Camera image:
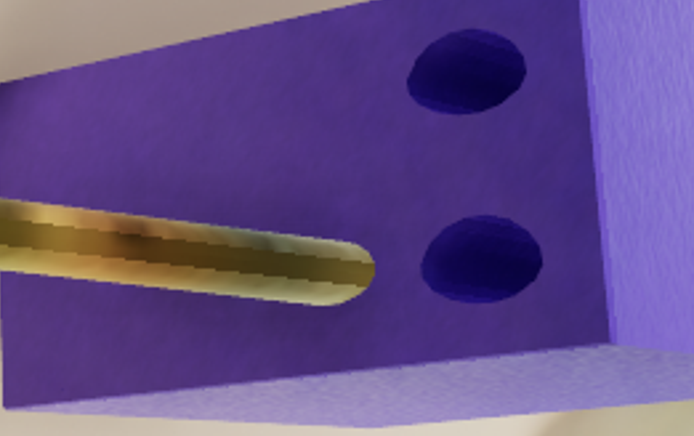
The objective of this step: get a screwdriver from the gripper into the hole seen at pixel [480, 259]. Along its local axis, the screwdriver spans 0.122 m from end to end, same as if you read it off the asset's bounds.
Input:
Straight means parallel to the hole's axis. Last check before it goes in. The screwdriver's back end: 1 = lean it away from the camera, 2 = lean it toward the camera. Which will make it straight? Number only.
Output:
2

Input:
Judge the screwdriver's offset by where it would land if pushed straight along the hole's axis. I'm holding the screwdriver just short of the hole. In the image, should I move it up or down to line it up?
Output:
up

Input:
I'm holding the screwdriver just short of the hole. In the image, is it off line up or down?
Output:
down

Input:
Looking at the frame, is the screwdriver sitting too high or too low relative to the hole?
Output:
Too low

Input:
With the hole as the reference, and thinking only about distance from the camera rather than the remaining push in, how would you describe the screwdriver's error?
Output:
Closer to the camera than the target

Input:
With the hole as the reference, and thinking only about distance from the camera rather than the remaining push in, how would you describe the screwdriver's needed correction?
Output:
Further from the camera

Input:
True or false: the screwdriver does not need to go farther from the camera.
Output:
False
